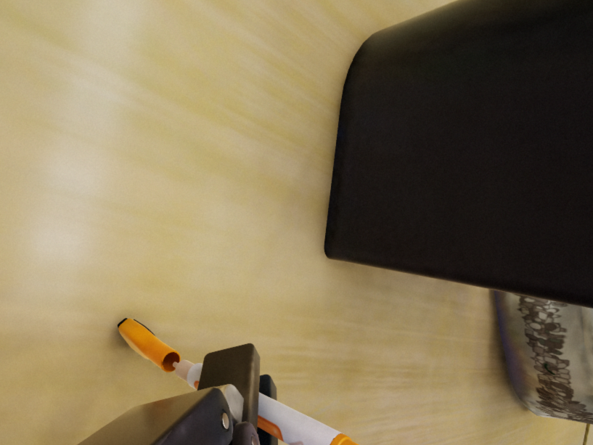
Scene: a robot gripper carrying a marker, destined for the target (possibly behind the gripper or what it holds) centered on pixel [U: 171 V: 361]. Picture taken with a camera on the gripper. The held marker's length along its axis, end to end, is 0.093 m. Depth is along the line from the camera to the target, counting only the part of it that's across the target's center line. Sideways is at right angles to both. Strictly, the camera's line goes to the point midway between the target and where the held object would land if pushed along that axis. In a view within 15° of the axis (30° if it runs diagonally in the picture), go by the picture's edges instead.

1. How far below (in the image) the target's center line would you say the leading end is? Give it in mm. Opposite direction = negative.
0.2

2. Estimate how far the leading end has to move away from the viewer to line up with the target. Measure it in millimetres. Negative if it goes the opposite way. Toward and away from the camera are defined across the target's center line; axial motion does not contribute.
-0.3

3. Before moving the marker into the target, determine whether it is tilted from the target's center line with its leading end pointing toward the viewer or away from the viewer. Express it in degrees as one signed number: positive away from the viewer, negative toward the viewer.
-1

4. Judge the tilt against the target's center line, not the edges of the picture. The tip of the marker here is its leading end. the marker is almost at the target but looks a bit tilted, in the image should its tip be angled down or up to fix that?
its tip should be angled up.

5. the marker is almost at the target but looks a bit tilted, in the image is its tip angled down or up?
its tip is angled down.
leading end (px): x=173, y=363
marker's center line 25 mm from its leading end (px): x=206, y=382
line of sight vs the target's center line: 37 deg
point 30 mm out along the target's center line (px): x=207, y=387
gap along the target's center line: 2.2 mm
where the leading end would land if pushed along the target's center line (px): x=171, y=362
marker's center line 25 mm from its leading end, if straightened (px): x=203, y=385
